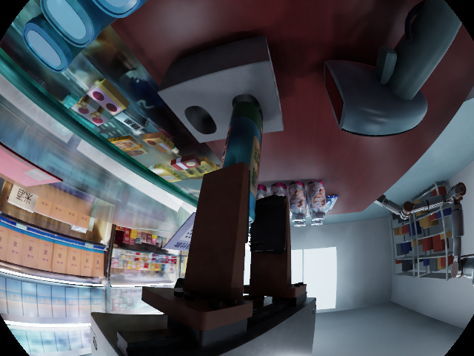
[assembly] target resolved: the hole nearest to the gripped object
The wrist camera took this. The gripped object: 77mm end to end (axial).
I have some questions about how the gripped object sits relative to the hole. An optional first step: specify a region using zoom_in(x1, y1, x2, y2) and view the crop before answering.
zoom_in(190, 90, 300, 200)
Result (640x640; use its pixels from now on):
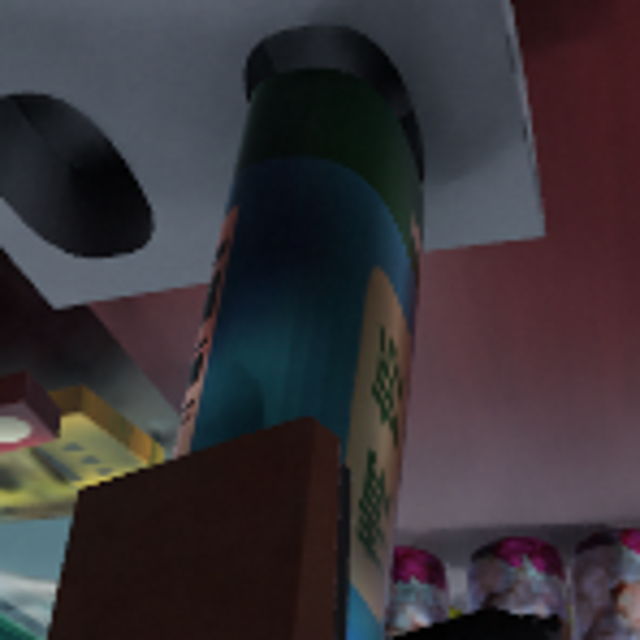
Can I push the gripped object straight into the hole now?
Not yet. Tilt the gripped object's tail end 5.8° to the right, pivoting on its leading end. Then guide it straight in.
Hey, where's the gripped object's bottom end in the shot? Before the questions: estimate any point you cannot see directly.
(340, 171)
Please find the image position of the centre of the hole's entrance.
(338, 128)
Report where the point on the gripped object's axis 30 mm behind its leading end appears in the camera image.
(313, 354)
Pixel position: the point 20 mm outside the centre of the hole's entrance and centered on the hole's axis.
(337, 239)
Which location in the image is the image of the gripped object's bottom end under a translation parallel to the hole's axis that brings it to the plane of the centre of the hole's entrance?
(340, 130)
